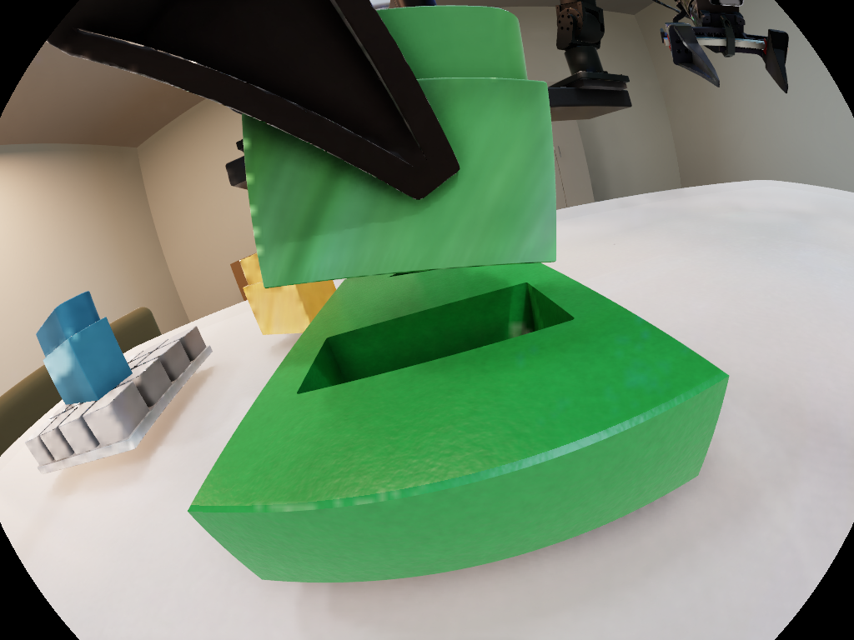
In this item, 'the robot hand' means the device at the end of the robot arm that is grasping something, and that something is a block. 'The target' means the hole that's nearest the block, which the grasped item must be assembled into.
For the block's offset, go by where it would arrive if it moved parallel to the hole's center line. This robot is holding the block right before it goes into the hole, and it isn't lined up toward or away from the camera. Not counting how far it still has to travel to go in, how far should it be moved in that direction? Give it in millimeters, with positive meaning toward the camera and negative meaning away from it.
+3.3 mm

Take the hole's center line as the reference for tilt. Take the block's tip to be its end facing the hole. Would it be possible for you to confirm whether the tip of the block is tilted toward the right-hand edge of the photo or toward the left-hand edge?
It is tilted toward the left-hand edge.

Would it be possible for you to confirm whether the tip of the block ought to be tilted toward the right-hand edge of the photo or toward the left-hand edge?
It ought to be tilted toward the right-hand edge.
